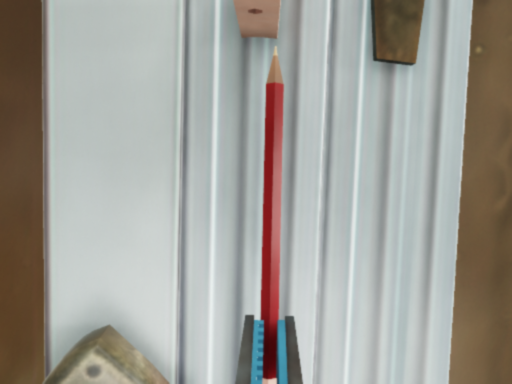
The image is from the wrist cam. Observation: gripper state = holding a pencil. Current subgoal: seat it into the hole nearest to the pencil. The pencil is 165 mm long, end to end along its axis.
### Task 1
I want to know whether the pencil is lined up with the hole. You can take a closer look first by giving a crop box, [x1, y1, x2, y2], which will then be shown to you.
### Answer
[220, 0, 370, 150]
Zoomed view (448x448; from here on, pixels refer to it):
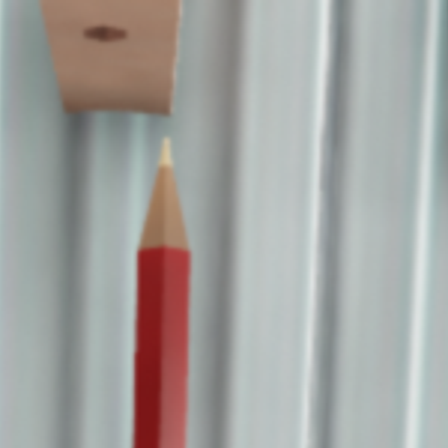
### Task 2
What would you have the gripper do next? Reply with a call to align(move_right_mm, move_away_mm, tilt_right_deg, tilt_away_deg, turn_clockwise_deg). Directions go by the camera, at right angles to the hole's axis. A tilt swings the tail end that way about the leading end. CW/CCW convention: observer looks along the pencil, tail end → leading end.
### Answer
align(-8.8, 0.5, -1, 7, 0)
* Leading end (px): [166, 138]
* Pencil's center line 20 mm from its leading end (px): [162, 284]
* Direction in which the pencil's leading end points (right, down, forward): [0.02, -1.00, 0.03]
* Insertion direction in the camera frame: [0.04, -0.99, -0.09]
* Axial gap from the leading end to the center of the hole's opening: 14 mm
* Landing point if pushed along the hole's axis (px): [170, 34]
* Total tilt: 7°
